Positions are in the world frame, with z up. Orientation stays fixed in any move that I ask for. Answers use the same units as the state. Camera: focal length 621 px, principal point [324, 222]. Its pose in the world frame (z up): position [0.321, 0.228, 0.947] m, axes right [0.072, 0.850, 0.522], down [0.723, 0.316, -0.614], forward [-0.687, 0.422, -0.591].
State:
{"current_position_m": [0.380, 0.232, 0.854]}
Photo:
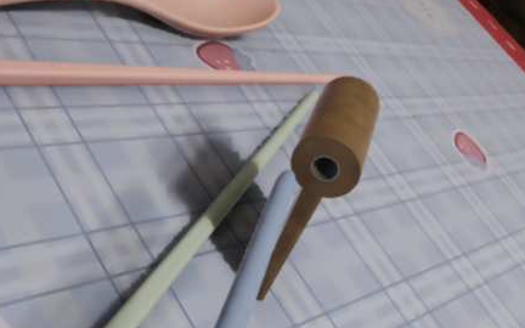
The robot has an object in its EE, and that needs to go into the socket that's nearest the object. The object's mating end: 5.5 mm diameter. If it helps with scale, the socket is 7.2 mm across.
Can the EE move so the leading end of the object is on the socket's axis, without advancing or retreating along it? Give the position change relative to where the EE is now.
[0.003, 0.008, 0.002]
